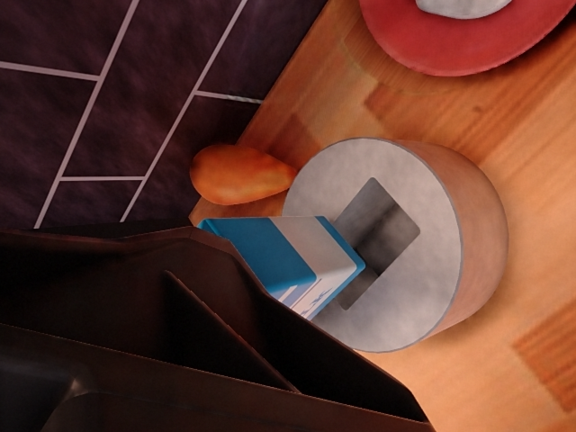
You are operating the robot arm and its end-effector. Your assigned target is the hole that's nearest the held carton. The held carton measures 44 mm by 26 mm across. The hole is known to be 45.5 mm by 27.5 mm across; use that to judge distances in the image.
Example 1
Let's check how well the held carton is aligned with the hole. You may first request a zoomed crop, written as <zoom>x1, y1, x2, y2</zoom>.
<zoom>210, 150, 490, 430</zoom>
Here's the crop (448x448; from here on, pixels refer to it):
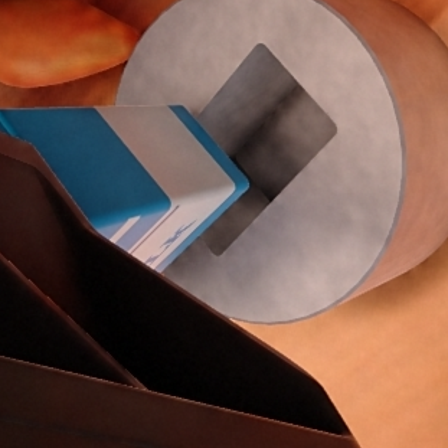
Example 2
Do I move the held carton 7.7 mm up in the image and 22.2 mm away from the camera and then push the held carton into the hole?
Not yet. That move goes the wrong way. Swing the held carton's rear end 13° away from the camera, pivoting on its leading end. Move the held carton 7.7 mm up in the image and 22.2 mm towards the camera. Then push it straight in.
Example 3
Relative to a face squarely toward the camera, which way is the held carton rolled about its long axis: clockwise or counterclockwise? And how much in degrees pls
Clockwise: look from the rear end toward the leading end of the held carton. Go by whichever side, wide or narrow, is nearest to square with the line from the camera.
Counterclockwise, 28°
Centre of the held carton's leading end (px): (156, 203)
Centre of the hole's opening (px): (238, 152)
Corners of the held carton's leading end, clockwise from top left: (182, 101), (254, 183), (131, 301), (69, 220)
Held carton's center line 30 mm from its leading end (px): (92, 218)
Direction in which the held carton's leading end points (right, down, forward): [0.48, -0.01, 0.88]
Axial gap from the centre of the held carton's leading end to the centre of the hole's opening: 5.9 mm
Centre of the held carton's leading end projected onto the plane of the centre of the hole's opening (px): (171, 199)
